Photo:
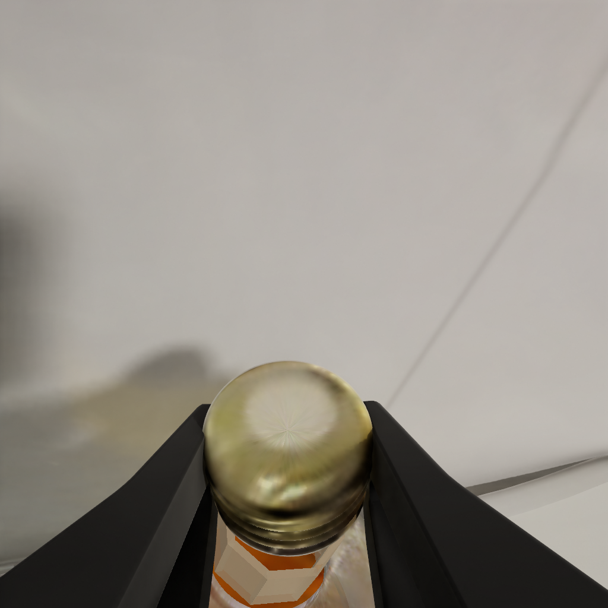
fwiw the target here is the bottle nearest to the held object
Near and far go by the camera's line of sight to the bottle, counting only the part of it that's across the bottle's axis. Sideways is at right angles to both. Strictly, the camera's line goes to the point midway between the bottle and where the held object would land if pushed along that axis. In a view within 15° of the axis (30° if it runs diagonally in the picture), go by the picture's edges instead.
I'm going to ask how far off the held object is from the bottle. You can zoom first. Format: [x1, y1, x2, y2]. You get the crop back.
[120, 278, 450, 608]
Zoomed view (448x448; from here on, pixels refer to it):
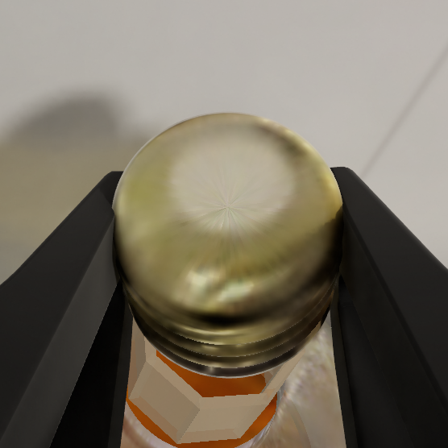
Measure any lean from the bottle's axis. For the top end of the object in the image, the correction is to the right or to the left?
right
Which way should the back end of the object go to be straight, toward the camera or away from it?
Away from the camera, by 11°.
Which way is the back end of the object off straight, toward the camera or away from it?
Toward the camera, by 11°.
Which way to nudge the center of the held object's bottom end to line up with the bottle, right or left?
Right
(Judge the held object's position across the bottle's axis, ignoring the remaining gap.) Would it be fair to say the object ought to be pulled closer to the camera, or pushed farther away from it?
pulled
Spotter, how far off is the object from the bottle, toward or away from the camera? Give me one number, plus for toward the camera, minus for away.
-5 mm
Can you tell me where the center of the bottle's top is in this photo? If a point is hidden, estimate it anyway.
(224, 323)
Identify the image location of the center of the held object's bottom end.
(230, 267)
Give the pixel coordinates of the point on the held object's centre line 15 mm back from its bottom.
(231, 222)
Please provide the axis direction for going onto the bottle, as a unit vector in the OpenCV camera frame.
[-0.26, 0.65, 0.71]
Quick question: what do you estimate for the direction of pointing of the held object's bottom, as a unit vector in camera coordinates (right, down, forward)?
[-0.03, 0.59, 0.80]
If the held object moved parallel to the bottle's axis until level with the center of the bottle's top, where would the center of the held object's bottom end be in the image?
(222, 281)
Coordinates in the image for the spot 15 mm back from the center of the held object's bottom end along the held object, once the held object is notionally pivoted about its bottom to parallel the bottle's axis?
(260, 213)
